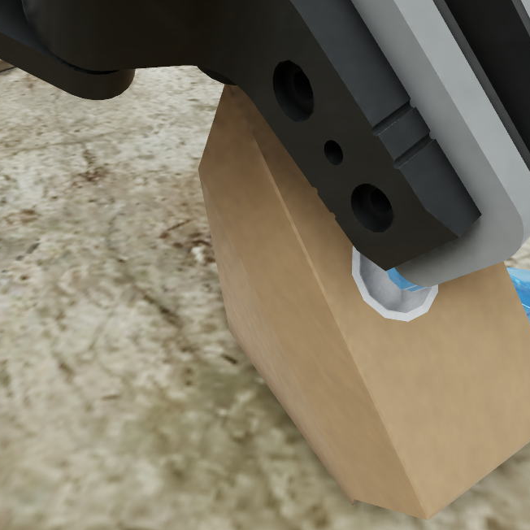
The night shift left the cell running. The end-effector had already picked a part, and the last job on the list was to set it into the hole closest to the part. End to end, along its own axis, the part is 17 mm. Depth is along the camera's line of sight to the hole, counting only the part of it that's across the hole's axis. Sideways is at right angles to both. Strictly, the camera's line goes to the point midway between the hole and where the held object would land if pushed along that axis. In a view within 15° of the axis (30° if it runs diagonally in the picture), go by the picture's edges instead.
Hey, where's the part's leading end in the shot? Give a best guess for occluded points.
[406, 262]
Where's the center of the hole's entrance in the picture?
[397, 270]
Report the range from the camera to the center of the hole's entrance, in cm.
9.0 cm
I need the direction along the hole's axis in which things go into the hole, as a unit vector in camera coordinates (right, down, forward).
[-0.37, 0.12, 0.92]
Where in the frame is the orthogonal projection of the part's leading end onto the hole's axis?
[407, 264]
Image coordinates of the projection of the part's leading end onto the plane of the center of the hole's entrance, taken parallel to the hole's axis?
[396, 268]
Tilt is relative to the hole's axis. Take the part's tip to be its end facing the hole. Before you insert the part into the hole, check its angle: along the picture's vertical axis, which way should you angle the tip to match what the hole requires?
Down
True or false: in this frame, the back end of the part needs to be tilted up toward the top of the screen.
True
